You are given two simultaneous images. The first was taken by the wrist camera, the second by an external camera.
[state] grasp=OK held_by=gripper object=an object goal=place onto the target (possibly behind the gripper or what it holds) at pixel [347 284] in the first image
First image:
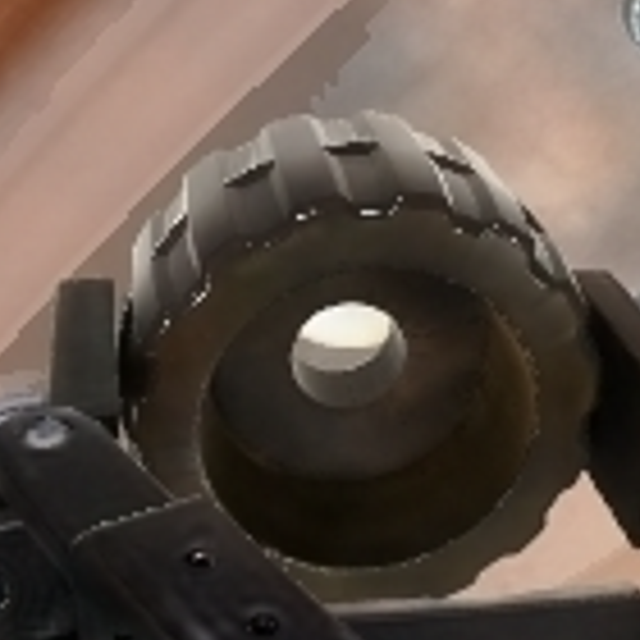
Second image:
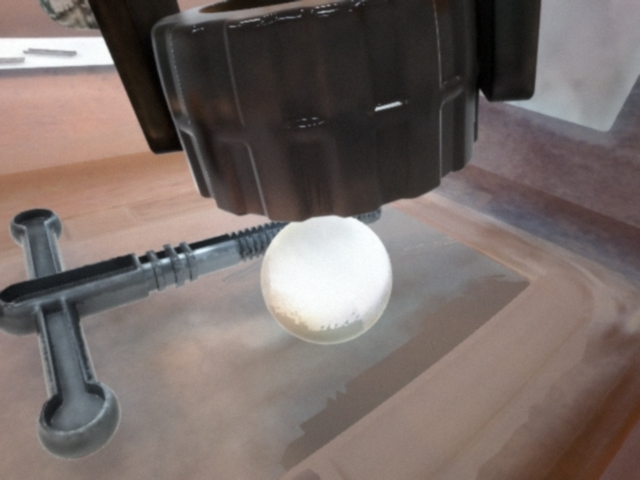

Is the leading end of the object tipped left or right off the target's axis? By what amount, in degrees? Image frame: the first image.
9.2° left
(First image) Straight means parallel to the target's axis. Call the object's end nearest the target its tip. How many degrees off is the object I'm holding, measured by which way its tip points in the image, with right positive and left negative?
-9.2°
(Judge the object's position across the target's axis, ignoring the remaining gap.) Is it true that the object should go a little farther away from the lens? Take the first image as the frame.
Yes
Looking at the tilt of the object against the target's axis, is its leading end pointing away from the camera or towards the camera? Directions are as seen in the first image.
Away
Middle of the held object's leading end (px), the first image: [336, 320]
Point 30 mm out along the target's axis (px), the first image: [342, 375]
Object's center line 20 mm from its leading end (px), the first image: [357, 384]
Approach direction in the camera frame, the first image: [0.14, -0.41, 0.90]
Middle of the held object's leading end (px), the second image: [332, 150]
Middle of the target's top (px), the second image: [327, 222]
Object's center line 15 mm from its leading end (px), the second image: [321, 82]
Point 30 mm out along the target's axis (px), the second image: [329, 104]
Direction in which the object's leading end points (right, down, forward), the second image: [0.16, 0.82, 0.56]
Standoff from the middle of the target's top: 20.8 mm
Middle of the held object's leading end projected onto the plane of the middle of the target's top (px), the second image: [330, 229]
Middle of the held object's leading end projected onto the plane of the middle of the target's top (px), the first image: [340, 261]
